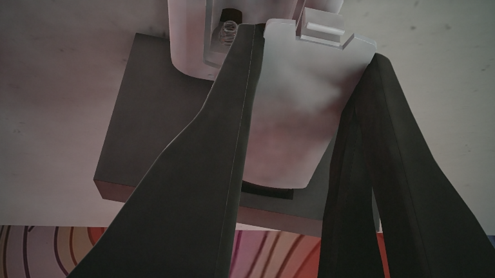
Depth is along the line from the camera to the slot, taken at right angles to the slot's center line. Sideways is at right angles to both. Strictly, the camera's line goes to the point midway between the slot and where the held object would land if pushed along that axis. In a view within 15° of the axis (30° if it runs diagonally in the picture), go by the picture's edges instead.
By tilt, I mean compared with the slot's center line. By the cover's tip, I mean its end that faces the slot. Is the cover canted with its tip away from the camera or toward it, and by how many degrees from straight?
Tip toward the camera, 15°
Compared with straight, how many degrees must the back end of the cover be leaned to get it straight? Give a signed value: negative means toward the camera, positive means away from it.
-15°
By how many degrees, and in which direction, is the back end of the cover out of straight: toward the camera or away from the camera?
15°, away from the camera
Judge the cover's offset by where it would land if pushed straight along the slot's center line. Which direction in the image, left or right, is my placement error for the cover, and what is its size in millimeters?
Right, 3 mm
